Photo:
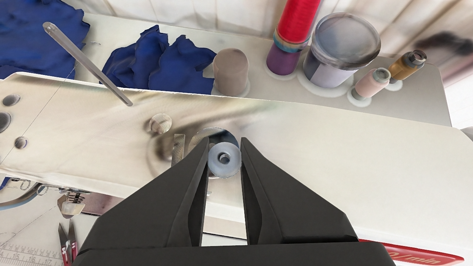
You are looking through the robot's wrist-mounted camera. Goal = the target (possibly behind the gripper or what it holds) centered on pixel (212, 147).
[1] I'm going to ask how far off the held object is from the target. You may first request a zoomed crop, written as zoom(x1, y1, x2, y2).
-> zoom(180, 110, 280, 210)
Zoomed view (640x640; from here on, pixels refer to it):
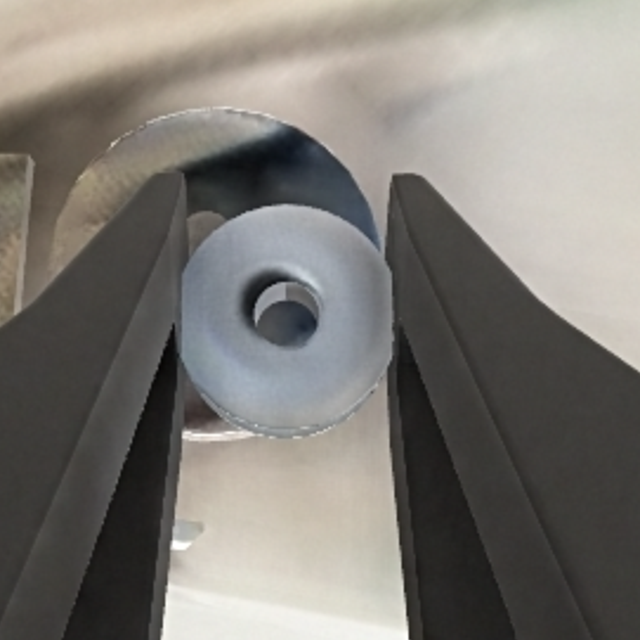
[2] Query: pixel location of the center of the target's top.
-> [205, 237]
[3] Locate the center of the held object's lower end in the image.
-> [286, 330]
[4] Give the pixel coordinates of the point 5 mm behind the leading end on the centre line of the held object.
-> [287, 320]
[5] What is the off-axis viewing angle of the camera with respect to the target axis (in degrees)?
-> 15°
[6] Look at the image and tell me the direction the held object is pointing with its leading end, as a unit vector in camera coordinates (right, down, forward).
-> [-0.06, 0.32, 0.95]
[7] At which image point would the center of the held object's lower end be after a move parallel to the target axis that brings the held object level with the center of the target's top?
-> [287, 333]
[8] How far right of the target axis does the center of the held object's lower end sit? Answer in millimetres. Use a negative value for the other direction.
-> 9
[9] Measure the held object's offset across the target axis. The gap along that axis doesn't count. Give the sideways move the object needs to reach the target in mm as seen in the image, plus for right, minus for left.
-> -9 mm
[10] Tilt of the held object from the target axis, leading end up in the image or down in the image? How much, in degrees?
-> 0°
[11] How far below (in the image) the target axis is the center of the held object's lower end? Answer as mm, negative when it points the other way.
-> 10
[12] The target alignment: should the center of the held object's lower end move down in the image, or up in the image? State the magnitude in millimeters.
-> up, 10 mm
